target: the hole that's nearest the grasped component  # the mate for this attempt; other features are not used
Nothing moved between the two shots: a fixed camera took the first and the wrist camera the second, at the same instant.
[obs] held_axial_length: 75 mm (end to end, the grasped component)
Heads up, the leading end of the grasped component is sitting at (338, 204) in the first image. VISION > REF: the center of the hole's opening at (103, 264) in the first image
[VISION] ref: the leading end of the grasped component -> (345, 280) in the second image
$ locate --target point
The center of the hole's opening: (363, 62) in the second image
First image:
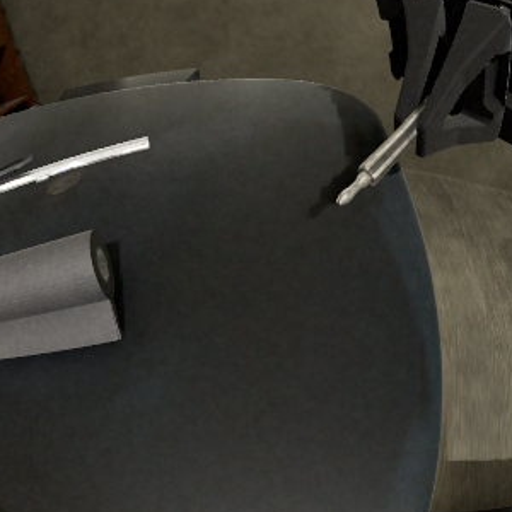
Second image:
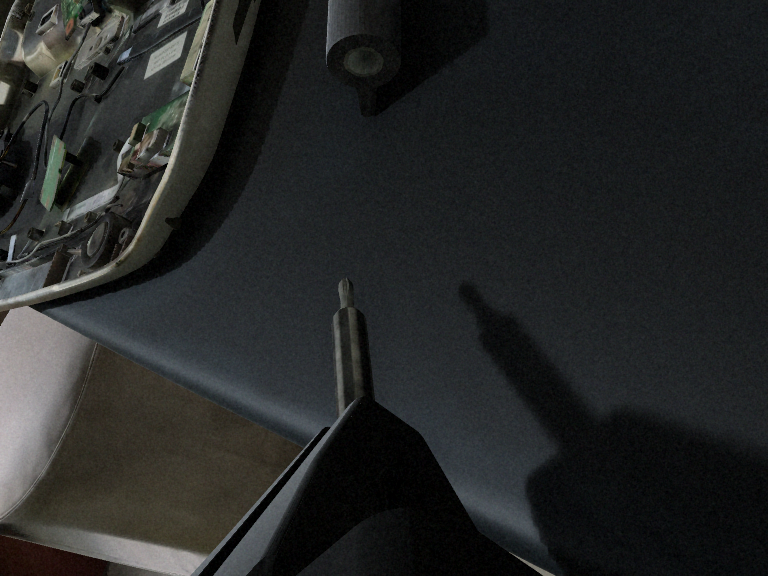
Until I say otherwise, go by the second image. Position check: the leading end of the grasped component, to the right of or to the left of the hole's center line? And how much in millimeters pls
3 mm left
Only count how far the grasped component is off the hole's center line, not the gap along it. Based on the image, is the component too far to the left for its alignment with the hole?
Yes
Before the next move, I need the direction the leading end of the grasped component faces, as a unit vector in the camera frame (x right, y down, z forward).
[-0.08, -0.57, 0.82]
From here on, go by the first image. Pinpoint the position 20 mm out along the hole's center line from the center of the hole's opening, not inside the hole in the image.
(177, 245)
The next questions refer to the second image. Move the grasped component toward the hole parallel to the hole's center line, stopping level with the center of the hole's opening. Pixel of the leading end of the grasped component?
(351, 61)
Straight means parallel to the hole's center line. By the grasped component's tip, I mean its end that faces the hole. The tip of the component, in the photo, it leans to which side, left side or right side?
left
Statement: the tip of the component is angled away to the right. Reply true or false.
false
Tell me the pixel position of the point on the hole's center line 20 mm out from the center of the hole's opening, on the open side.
(362, 122)
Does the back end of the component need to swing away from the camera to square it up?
Yes
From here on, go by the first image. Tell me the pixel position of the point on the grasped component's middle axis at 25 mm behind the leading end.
(382, 159)
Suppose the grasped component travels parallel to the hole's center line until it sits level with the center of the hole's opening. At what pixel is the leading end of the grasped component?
(99, 264)
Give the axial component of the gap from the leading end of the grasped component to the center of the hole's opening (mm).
65
